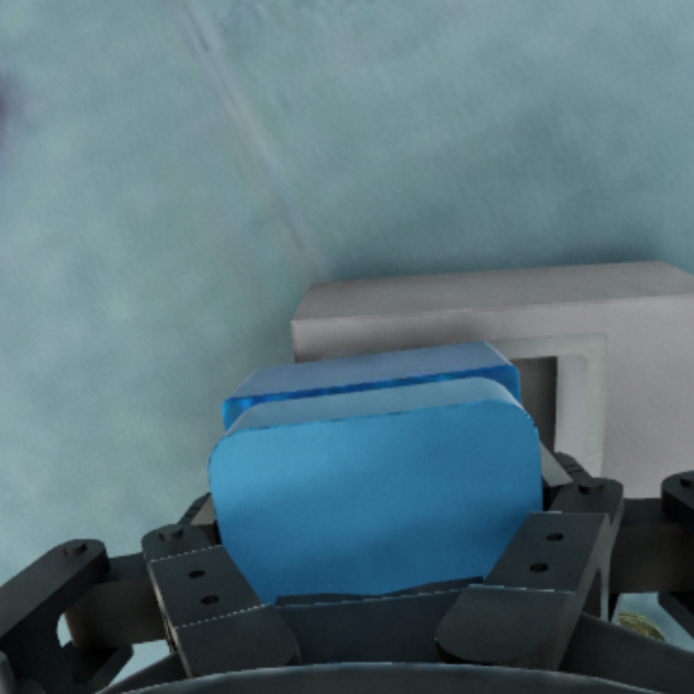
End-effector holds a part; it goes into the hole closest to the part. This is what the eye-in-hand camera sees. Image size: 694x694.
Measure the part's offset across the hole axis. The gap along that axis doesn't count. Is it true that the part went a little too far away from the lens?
No
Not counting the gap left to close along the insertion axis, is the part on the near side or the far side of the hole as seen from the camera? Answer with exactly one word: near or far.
near
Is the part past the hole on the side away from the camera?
No
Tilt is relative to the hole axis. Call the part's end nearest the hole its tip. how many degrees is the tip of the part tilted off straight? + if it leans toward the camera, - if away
-8.3°
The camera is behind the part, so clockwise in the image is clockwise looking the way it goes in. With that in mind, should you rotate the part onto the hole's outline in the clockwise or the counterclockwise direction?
Rotate it in the clockwise direction.
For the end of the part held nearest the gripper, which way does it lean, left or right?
right
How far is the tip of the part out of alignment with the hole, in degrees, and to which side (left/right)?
1.9 degrees, left
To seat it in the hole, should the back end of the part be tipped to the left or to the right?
left
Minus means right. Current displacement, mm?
23.7 mm
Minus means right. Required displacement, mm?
-23.7 mm
